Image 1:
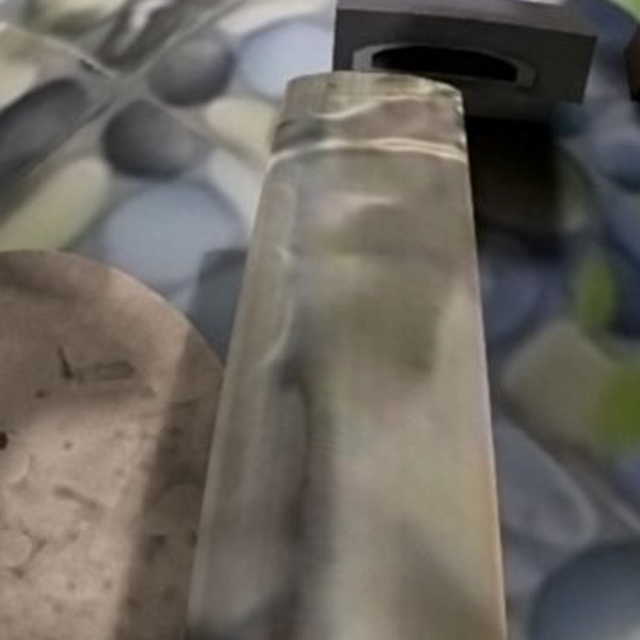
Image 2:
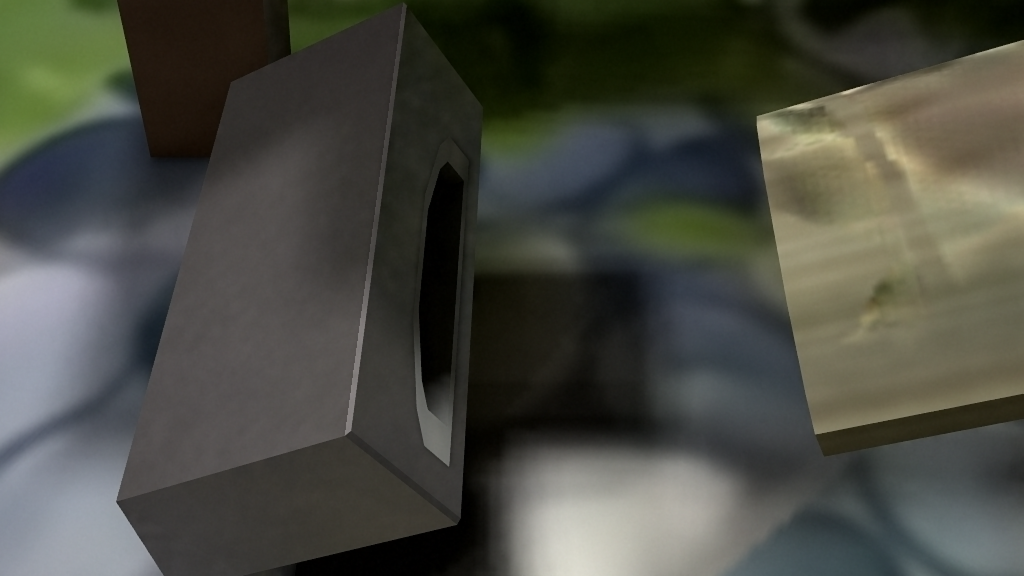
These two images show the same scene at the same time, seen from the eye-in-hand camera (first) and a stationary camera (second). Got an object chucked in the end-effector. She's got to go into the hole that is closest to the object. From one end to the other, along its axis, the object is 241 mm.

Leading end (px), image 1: (373, 86)
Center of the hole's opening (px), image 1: (445, 61)
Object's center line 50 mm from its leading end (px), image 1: (367, 176)
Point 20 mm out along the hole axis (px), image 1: (448, 80)
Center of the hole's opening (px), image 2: (440, 275)
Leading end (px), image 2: (783, 258)
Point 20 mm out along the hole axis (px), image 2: (560, 234)
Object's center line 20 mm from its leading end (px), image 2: (969, 212)
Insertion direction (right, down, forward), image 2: [-0.88, 0.29, 0.39]
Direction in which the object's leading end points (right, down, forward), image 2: [-0.92, 0.24, 0.32]
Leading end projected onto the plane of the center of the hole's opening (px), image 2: (401, 375)
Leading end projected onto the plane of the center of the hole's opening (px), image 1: (378, 36)

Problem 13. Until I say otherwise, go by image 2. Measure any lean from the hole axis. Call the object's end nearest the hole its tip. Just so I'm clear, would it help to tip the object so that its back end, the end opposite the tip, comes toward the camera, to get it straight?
Yes

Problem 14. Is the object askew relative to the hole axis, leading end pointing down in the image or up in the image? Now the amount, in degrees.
Up, 4°

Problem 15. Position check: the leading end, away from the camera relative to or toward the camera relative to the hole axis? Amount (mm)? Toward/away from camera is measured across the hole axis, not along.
Toward, 20.0 mm

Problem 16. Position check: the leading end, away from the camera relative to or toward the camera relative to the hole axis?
Toward

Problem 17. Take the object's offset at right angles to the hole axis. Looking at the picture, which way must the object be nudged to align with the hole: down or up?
Up

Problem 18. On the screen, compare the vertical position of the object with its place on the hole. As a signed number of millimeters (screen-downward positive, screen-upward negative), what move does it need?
-11.6 mm
